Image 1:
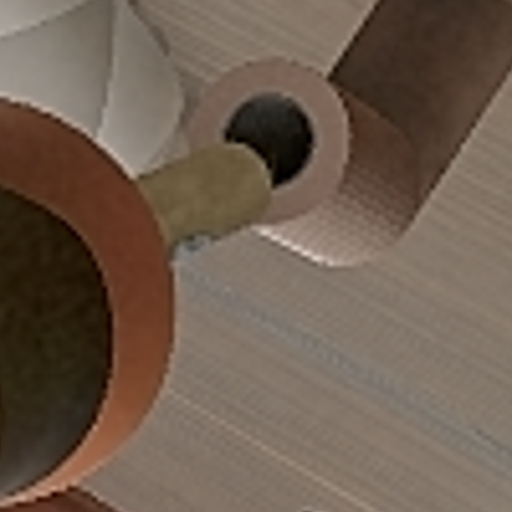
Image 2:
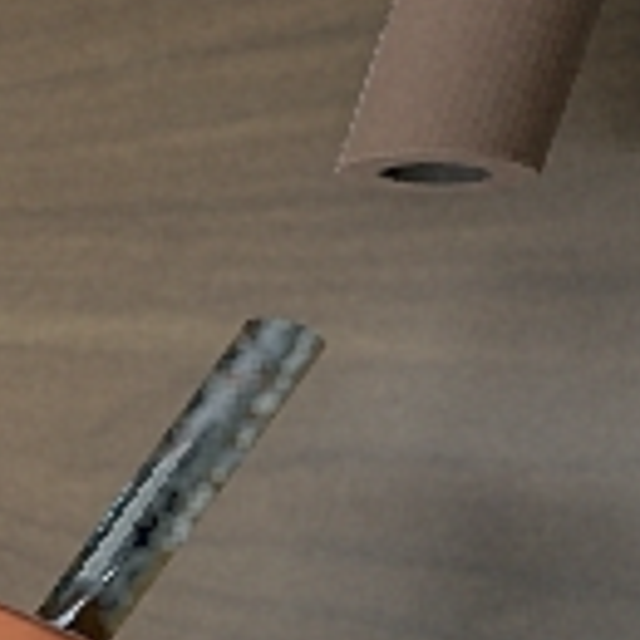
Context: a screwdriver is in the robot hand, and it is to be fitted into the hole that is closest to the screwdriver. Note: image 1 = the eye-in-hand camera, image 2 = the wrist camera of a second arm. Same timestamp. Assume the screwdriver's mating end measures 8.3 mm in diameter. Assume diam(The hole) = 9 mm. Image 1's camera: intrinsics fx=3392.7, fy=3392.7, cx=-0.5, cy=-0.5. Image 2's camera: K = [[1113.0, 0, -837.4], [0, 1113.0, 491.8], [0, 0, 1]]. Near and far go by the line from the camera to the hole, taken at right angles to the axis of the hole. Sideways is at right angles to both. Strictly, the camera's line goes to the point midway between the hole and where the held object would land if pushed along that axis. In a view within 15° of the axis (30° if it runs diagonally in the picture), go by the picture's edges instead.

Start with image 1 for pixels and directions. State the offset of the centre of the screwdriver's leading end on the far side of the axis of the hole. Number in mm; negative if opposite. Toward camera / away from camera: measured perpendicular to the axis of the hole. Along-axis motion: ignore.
-6
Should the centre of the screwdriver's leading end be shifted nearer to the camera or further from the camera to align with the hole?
further
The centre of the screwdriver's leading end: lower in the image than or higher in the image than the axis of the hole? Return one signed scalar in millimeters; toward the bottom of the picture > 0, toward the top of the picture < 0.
+6
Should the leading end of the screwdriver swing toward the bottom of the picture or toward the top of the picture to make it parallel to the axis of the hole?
down
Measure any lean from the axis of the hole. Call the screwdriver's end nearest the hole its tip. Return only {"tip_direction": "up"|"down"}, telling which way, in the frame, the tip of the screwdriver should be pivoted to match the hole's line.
{"tip_direction": "down"}
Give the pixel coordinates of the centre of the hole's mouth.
(268, 141)
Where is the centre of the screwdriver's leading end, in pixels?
(230, 185)
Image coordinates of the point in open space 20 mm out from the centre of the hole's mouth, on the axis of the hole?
(211, 107)
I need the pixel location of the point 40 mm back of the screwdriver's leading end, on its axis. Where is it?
(47, 267)
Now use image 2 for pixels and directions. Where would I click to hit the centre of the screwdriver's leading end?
(285, 333)
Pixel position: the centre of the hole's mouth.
(433, 174)
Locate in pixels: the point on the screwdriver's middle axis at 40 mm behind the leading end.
(99, 591)
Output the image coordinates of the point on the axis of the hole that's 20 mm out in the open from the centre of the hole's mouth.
(376, 333)
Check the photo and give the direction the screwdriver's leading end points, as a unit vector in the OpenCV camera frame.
[0.53, -0.84, -0.09]
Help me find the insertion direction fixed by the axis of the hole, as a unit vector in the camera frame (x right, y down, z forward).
[0.22, -0.97, -0.12]
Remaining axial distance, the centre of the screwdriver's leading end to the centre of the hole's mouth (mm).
21 mm
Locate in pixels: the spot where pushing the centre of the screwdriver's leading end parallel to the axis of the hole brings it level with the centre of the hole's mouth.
(342, 168)
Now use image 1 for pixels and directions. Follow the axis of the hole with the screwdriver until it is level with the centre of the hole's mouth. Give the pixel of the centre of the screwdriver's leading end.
(290, 217)
